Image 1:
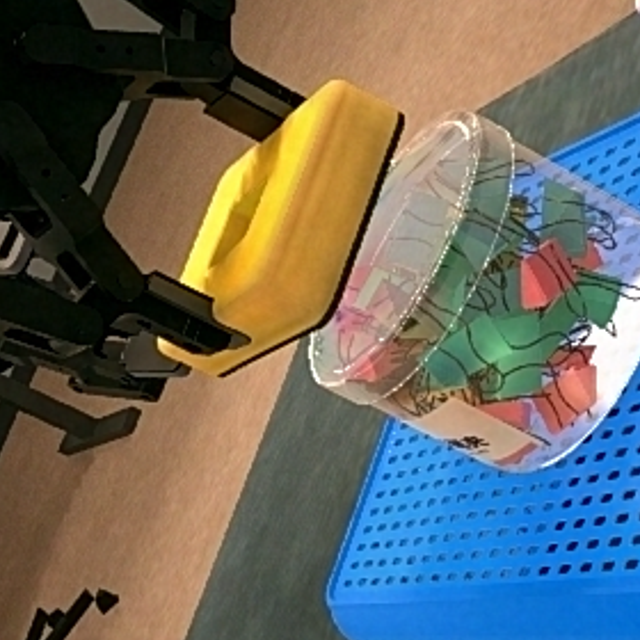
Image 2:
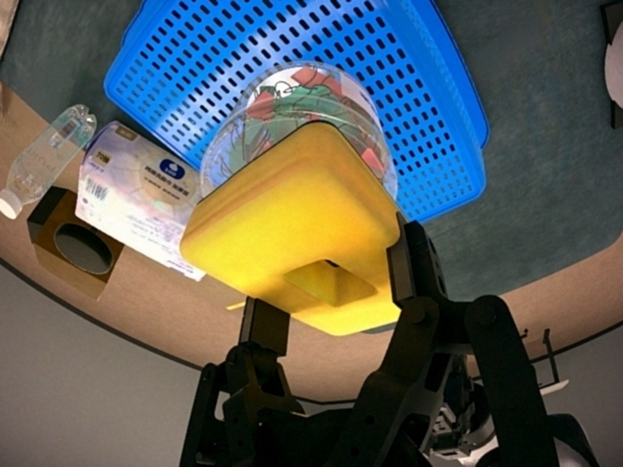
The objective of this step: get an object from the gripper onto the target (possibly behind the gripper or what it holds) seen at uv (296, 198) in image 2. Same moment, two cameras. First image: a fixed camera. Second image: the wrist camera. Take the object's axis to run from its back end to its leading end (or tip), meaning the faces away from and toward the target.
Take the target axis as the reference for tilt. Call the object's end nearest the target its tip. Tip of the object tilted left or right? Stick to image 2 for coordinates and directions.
Left

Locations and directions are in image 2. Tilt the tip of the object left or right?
Right

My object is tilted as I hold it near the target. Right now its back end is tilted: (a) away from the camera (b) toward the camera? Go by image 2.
a

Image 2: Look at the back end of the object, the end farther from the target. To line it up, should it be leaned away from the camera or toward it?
Toward it

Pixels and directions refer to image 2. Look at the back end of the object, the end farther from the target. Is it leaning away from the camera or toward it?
Away

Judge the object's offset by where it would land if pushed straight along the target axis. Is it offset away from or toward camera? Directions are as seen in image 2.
Away

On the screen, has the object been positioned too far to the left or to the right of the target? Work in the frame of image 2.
It has been positioned too far to the right.
